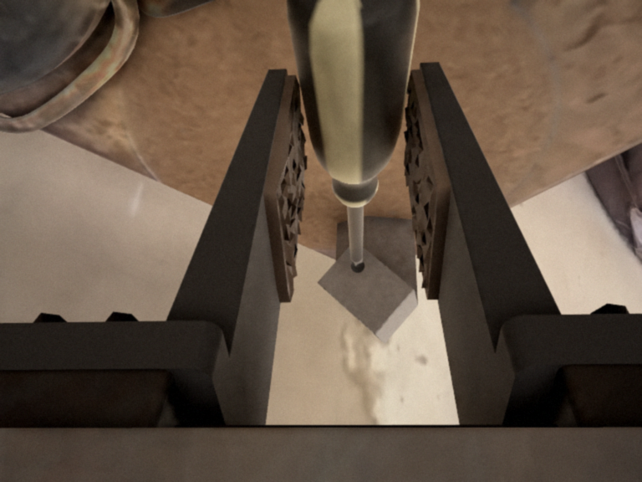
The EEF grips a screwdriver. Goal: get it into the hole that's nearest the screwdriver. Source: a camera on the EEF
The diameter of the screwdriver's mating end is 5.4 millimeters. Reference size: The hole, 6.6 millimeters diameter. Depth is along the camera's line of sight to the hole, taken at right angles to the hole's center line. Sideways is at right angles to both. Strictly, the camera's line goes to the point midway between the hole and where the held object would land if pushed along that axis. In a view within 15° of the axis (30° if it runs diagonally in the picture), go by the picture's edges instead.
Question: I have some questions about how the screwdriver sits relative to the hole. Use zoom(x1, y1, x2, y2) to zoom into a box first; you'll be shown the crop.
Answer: zoom(310, 200, 410, 300)
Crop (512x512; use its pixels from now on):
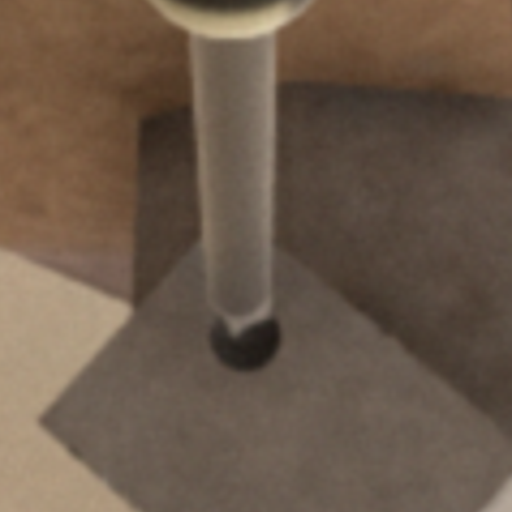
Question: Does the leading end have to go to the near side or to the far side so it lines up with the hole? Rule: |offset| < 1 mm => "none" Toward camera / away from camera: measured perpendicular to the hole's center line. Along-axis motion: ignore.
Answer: none
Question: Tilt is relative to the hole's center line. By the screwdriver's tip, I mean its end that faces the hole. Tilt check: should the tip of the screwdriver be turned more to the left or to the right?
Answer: right
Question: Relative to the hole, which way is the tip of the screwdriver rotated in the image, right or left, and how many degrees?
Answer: Left, 7 degrees
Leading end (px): x=239, y=324
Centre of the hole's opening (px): x=245, y=337
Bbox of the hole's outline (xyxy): [209, 302, 281, 372]
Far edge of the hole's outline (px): x=227, y=307
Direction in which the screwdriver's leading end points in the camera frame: [0.07, 0.27, 0.96]
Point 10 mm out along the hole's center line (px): x=229, y=311
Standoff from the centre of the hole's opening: 6.8 mm
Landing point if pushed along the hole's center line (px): x=250, y=340
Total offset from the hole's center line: 0.6 mm
